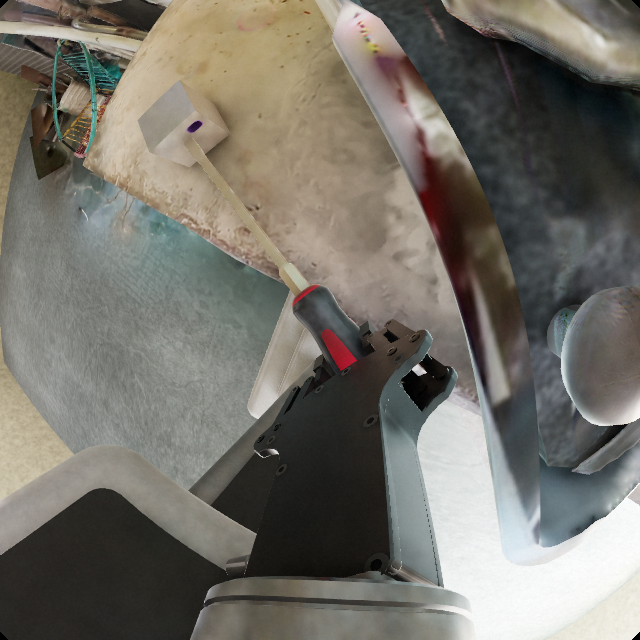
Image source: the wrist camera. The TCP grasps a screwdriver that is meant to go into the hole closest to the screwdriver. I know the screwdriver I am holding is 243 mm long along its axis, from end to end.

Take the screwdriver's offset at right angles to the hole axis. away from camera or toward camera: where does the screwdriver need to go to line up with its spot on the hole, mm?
toward camera, 5.0 mm

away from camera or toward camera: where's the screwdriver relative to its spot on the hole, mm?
away from camera, 5.0 mm

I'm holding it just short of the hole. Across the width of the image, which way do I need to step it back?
To the right.

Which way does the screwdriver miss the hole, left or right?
left

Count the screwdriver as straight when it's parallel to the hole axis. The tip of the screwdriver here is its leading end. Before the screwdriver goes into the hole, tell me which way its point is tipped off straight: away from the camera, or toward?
Away

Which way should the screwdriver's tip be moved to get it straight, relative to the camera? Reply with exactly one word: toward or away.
toward

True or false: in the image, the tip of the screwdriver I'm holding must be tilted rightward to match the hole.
True

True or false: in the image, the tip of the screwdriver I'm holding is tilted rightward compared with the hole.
False

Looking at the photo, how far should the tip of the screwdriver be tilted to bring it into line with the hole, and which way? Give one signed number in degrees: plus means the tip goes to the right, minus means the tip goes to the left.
8°
